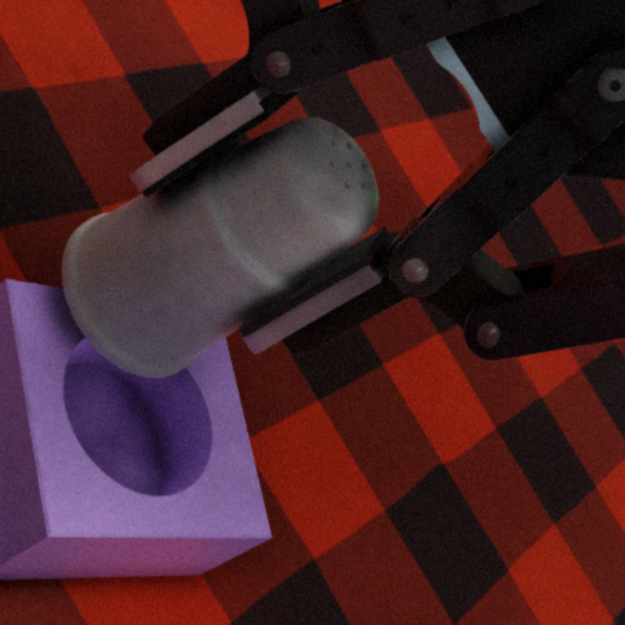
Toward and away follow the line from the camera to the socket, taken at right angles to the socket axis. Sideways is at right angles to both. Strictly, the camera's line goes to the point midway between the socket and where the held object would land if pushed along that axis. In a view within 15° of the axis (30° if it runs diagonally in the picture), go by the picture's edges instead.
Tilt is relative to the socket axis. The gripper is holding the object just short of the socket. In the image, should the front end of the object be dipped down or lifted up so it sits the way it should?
down

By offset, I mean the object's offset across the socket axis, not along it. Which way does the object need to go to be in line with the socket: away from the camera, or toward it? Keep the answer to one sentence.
It needs to go toward the camera.

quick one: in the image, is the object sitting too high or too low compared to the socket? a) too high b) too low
a

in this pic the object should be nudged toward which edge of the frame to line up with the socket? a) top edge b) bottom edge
b

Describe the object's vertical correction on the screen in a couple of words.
Move it down
